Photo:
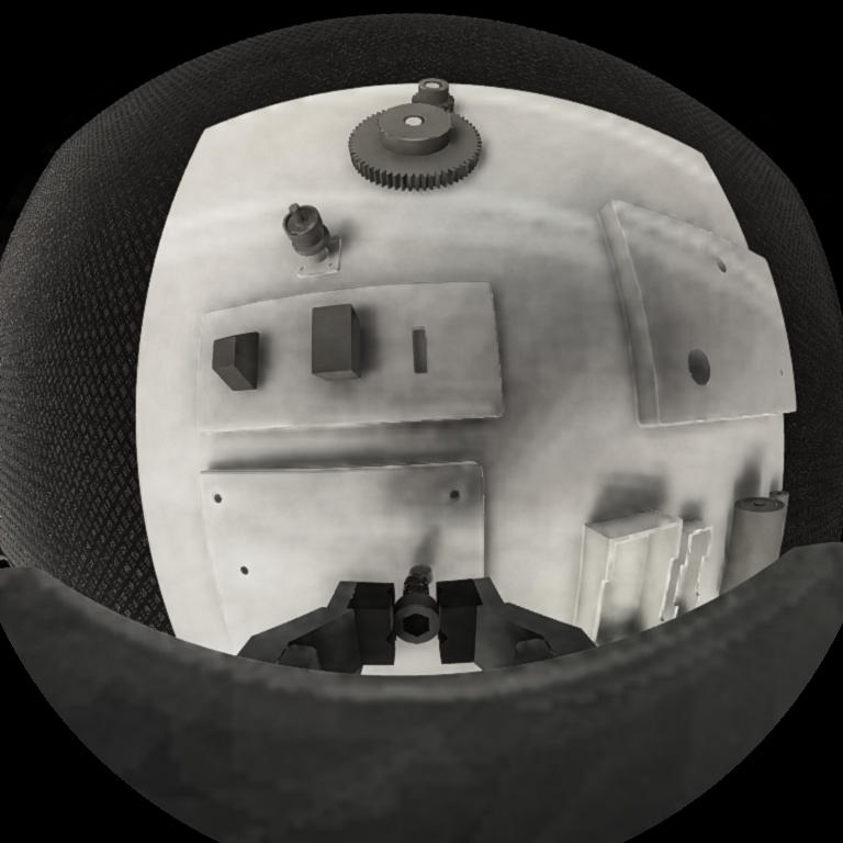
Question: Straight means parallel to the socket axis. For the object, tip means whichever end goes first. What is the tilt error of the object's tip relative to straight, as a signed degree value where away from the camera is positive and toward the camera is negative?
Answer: +4°
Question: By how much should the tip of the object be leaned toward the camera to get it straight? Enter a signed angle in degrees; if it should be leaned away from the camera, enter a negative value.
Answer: 4°
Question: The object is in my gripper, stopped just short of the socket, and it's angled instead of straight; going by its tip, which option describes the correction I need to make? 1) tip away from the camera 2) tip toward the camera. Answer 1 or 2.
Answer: 2
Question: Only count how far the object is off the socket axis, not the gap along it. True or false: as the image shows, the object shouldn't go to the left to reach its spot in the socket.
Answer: True
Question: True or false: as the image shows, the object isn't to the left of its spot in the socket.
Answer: False
